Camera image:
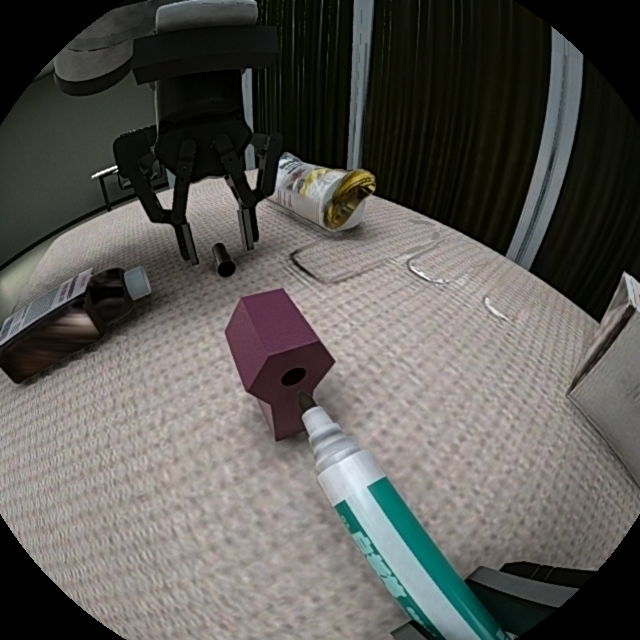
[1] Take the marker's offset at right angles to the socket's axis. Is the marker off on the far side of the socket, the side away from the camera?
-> Yes
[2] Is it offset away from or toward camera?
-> Away
